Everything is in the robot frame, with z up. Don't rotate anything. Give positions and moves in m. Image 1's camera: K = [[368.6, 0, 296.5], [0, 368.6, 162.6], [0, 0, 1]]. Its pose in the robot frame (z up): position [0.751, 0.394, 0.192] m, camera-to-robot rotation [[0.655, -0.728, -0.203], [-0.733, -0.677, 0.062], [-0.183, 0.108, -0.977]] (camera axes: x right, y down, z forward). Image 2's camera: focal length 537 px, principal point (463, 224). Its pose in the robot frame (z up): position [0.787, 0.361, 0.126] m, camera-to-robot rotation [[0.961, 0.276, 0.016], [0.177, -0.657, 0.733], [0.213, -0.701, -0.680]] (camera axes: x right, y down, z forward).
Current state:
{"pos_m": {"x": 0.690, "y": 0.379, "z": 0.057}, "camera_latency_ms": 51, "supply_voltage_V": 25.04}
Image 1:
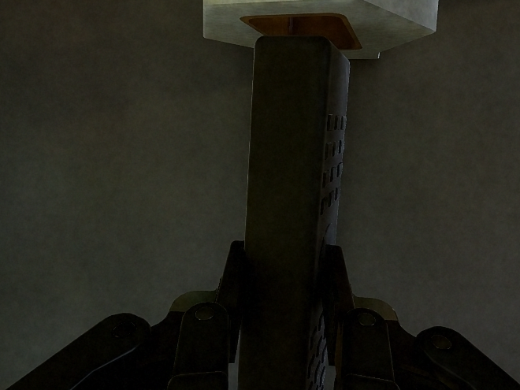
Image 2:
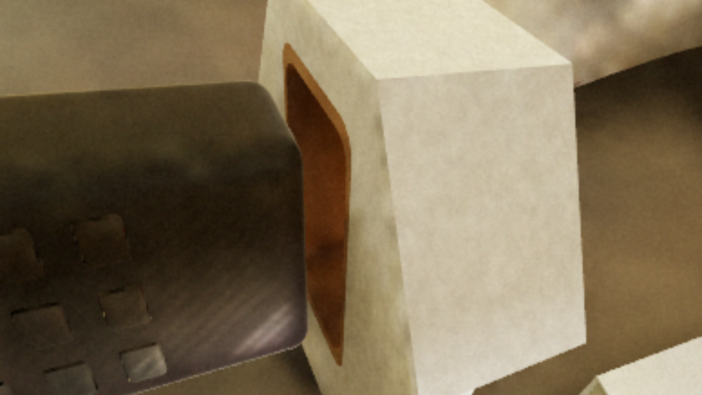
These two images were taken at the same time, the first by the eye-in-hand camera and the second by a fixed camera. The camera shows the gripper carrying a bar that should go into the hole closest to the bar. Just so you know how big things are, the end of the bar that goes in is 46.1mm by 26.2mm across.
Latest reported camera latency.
51 ms
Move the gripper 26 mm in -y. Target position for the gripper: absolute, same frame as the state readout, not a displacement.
{"x": 0.690, "y": 0.353, "z": 0.057}
